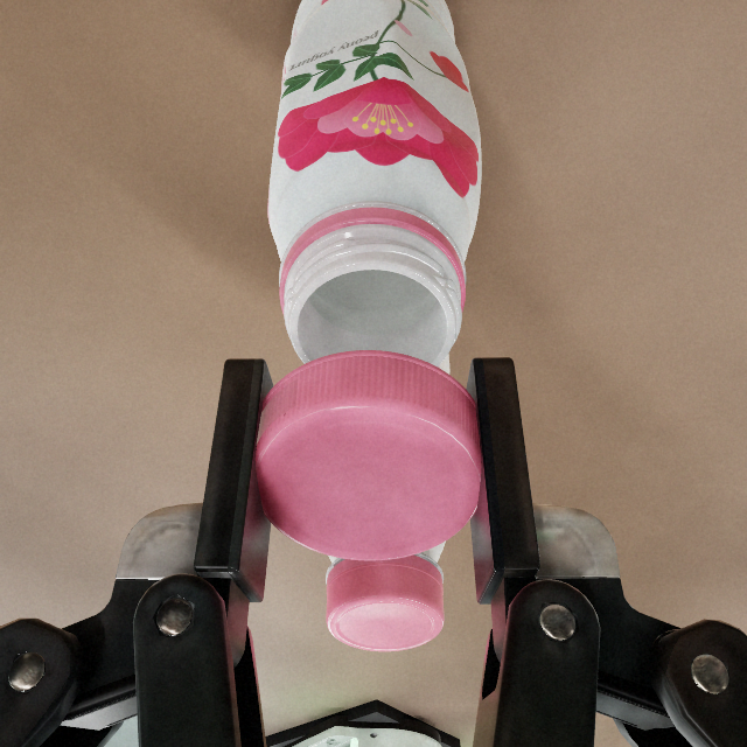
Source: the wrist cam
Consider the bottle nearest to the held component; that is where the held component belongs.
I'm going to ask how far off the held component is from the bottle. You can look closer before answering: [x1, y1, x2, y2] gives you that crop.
[170, 220, 530, 580]
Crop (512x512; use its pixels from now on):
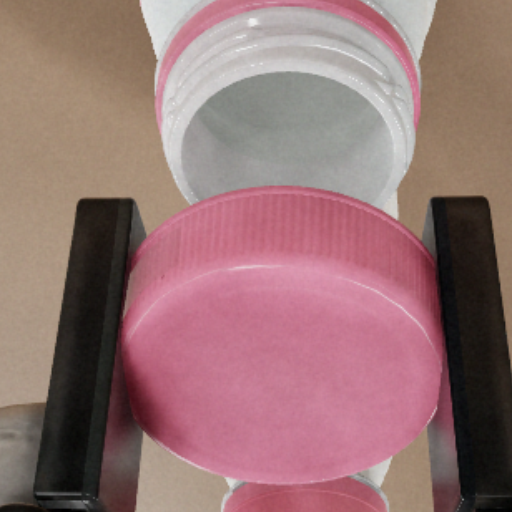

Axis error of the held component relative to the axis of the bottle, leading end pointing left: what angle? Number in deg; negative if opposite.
-1

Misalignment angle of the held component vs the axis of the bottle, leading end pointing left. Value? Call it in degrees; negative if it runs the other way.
-1

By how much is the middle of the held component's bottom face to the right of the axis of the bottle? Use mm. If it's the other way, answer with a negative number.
-0.5

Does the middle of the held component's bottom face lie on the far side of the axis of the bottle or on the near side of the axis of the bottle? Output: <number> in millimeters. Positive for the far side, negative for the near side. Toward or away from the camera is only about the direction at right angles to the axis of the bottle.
3.5

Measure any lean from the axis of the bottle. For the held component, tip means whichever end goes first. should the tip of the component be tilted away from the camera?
no
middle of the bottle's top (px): (287, 161)
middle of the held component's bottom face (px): (283, 316)
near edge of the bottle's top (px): (288, 58)
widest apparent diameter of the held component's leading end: 328 px
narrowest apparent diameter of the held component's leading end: 237 px
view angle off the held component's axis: 44°
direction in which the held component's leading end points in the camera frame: [0.01, -0.61, 0.79]
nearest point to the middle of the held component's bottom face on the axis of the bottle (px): (287, 297)
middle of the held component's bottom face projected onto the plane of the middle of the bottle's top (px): (284, 179)
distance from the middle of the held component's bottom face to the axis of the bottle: 3.6 mm
